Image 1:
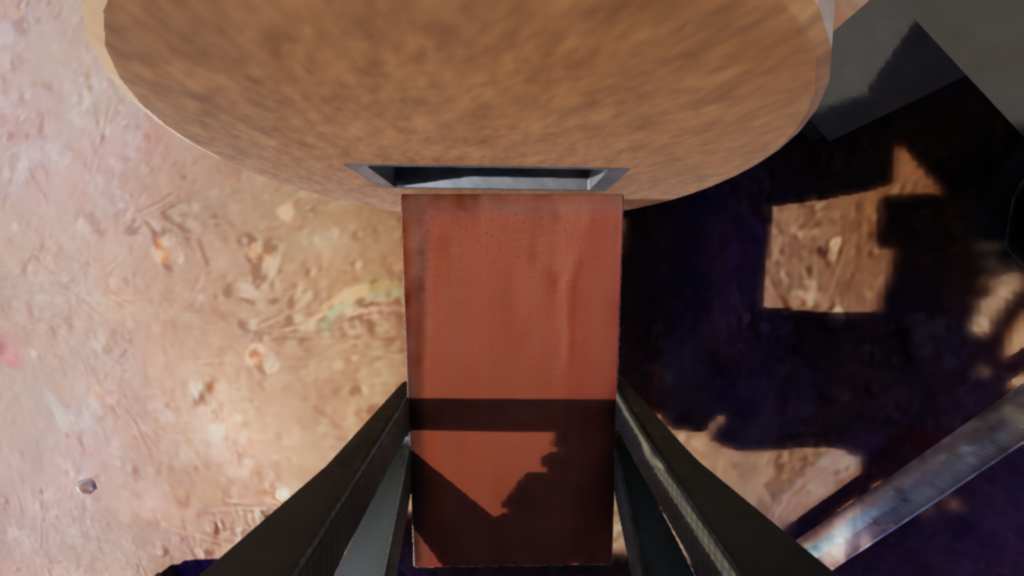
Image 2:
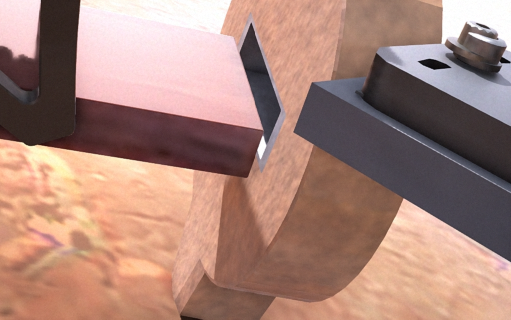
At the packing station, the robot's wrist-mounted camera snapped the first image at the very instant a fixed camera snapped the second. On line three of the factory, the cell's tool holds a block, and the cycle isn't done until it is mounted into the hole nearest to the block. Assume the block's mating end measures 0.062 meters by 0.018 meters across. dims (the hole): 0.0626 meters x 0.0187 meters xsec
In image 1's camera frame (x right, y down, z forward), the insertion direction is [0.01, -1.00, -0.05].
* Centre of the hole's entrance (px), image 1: (490, 179)
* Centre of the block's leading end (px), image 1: (512, 199)
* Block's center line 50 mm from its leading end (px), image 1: (512, 359)
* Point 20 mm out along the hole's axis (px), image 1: (489, 248)
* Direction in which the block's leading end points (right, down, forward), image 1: [0.00, -1.00, -0.10]
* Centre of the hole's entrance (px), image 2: (255, 86)
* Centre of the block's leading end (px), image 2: (240, 103)
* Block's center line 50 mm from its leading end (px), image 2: (91, 76)
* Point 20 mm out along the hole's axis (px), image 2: (199, 72)
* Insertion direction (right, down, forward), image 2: [0.93, 0.20, 0.31]
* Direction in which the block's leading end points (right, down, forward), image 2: [0.94, 0.15, 0.30]
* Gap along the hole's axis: 5 mm
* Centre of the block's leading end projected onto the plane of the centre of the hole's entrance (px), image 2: (254, 106)
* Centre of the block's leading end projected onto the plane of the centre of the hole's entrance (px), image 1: (512, 183)
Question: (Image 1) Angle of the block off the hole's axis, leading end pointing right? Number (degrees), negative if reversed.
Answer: -1
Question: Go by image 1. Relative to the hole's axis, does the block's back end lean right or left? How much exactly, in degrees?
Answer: Right, 1°
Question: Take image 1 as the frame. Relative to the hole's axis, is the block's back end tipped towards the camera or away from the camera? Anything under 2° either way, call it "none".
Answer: Away
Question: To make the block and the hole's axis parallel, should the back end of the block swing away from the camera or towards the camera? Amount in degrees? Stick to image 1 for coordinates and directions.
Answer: Towards, 3°
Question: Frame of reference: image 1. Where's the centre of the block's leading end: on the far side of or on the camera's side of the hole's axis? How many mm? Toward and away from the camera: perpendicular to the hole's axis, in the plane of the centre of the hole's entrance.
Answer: Far side, 4 mm
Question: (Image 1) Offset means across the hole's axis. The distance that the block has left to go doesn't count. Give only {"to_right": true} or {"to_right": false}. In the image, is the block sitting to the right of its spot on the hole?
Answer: {"to_right": true}
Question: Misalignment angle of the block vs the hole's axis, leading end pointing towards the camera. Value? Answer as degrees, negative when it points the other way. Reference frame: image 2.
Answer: 0
